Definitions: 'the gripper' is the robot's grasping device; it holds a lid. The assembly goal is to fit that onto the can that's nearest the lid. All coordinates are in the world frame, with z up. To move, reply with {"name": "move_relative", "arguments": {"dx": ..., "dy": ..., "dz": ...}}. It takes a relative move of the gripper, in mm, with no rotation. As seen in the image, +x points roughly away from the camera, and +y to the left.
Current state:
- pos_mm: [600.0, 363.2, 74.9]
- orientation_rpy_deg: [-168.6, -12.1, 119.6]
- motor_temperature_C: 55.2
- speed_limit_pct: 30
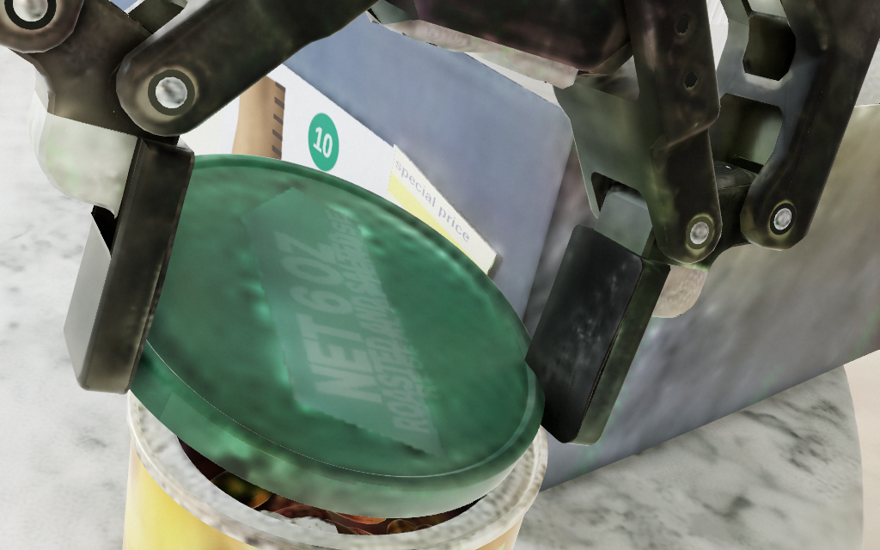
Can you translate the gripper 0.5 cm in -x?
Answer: {"name": "move_relative", "arguments": {"dx": -5.0, "dy": 0.0, "dz": 0.0}}
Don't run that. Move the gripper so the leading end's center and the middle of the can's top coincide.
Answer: {"name": "move_relative", "arguments": {"dx": 9.8, "dy": -5.8, "dz": -23.1}}
